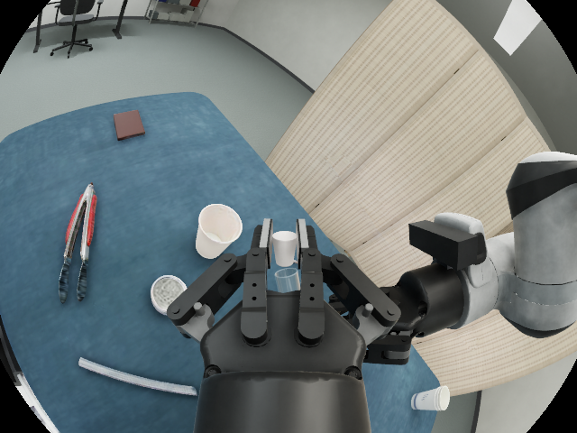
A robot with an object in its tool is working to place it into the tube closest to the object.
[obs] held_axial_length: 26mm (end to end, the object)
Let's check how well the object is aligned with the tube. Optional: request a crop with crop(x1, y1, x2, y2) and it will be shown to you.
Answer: crop(260, 200, 360, 300)
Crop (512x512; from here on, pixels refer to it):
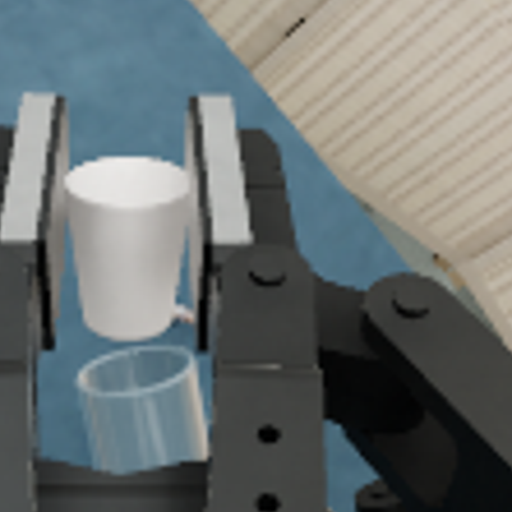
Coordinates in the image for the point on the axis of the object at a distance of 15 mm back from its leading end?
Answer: (128,241)
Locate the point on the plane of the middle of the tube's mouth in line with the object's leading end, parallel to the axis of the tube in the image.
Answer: (137,367)
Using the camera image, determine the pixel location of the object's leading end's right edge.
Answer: (172,318)
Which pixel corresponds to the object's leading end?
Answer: (127,319)
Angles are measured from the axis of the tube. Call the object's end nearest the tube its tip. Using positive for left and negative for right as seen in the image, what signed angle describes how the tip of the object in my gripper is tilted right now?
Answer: 10°
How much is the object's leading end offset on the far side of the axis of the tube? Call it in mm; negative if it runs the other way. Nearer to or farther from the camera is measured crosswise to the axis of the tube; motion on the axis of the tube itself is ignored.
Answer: -0.1
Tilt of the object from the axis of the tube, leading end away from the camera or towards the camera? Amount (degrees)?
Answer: 11° away
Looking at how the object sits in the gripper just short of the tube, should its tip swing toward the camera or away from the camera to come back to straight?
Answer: Its tip should swing 11° toward the camera.
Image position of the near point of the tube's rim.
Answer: (138,387)
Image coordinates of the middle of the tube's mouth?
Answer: (134,367)
